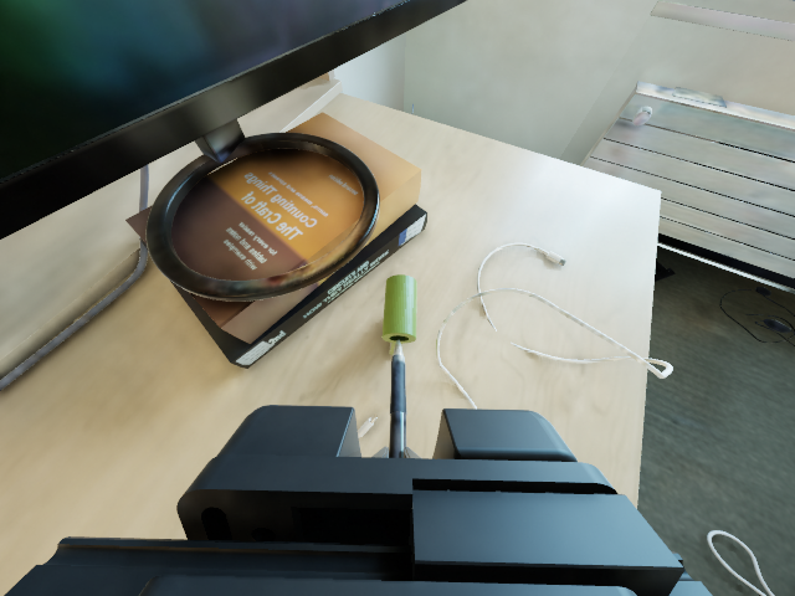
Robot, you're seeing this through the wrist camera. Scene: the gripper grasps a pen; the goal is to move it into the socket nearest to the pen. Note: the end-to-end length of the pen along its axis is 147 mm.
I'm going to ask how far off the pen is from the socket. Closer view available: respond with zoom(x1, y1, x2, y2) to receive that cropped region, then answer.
zoom(310, 290, 440, 420)
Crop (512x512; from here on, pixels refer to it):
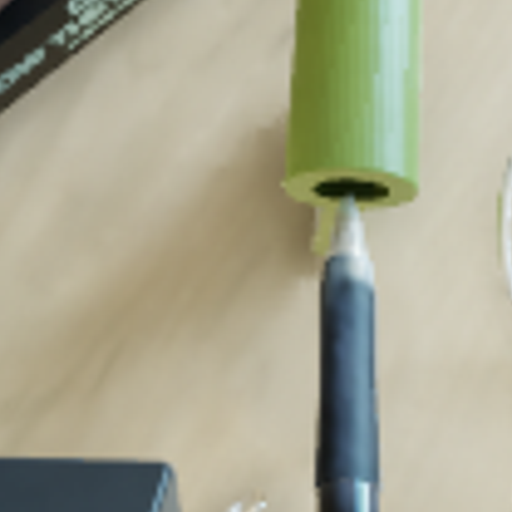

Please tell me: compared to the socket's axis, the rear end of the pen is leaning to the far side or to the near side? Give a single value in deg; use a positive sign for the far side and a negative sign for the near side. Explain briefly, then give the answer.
If it were straight, the pen would be seen about 73° from end-on
It's seen about 53° from end-on
Its rear end leans 73 - 53 = 20° to the near side, so its leading end points to the far side
So: -20

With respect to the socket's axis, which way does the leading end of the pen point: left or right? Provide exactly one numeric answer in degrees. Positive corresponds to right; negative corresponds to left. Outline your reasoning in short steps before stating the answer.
Leading end at (347, 199)
50 mm back along its center line: (342, 443)
If it were straight, that would be at (335, 469)
The difference has a component of 6.1 px right
At about 5.81 px/mm, that's 6.1 / 5.81 = 1.0 mm
Its rear end leans asin(1.0 / 50) = 1° that way, so its leading end points left
So: -1
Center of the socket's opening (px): (351, 190)
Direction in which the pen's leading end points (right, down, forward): [0.02, -0.68, 0.73]
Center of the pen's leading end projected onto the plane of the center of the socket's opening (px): (347, 190)
